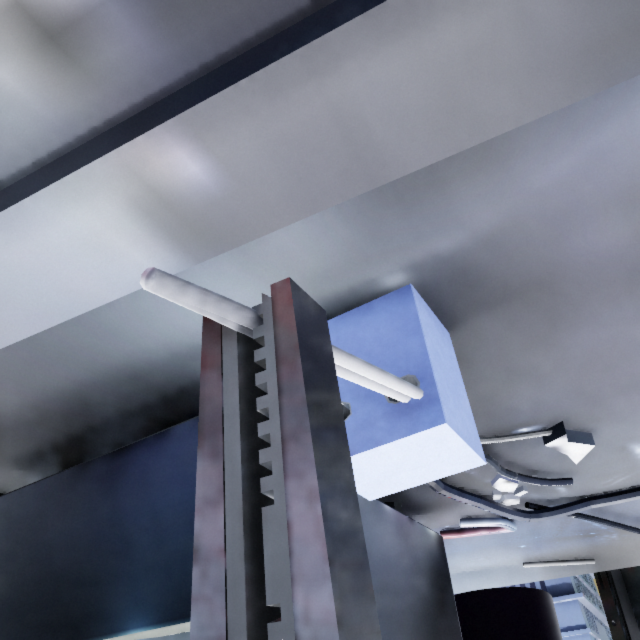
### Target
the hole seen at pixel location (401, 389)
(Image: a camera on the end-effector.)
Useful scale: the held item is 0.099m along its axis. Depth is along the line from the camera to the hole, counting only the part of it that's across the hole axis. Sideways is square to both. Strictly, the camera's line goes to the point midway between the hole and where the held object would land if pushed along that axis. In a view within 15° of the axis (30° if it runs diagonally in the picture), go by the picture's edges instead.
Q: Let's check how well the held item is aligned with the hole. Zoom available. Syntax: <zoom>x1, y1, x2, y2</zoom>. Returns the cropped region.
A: <zoom>340, 300, 510, 470</zoom>
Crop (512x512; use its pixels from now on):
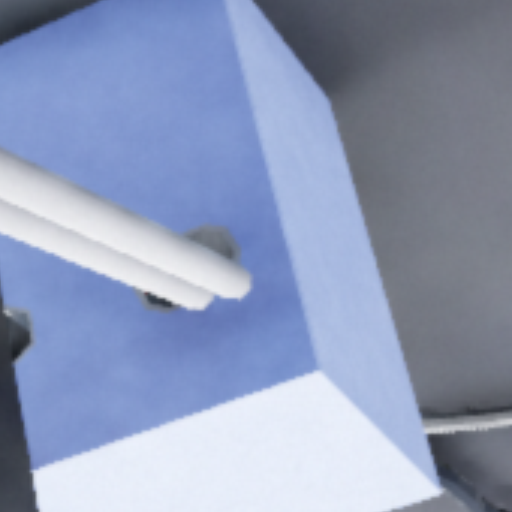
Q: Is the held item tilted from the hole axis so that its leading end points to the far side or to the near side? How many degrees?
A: Far side, 13°
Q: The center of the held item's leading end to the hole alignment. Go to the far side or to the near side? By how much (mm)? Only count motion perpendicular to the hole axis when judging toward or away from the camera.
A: Far side, 8.9 mm
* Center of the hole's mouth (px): [185, 268]
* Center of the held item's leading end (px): [218, 287]
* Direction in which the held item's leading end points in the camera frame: [0.47, 0.26, 0.84]
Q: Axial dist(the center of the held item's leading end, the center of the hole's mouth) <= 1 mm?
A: No
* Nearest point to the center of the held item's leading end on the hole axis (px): [153, 236]
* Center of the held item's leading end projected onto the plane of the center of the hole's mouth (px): [250, 319]
